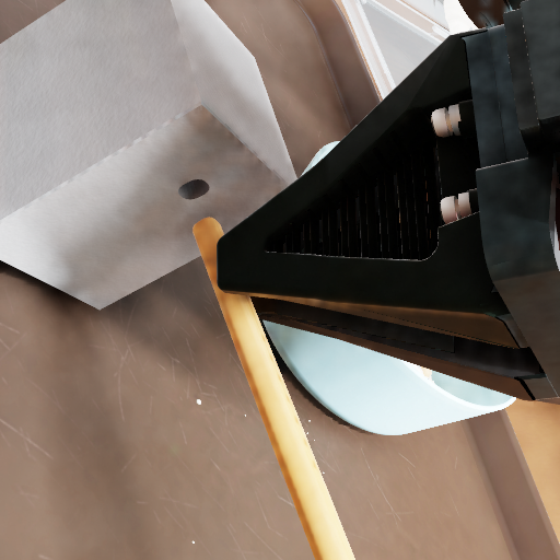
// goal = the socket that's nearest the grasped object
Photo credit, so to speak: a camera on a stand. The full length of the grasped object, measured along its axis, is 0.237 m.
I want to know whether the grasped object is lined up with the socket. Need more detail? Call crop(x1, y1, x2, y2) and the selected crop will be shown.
crop(130, 150, 270, 290)
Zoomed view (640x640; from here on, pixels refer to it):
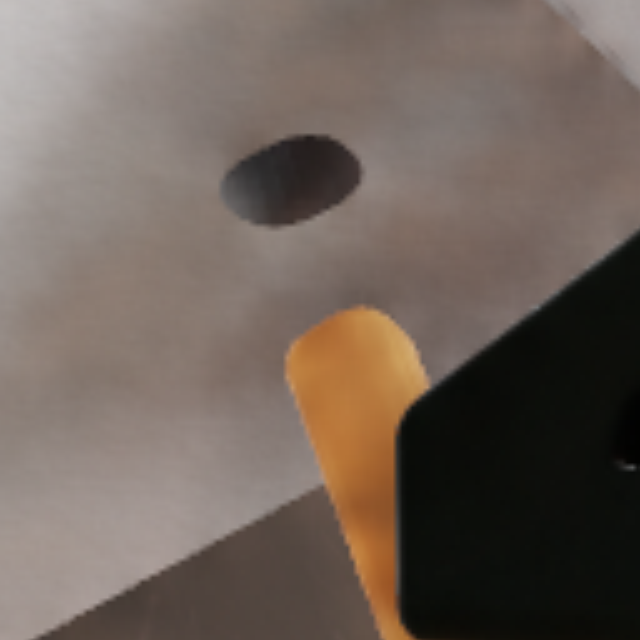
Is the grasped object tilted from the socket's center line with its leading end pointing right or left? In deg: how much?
left, 4°
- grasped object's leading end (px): (343, 343)
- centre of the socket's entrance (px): (291, 182)
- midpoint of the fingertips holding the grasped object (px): (472, 586)
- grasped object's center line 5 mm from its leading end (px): (368, 408)
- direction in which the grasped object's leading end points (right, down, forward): [-0.33, -0.77, 0.55]
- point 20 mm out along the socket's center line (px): (370, 461)
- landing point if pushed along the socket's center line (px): (297, 179)
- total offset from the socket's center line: 0.4 mm
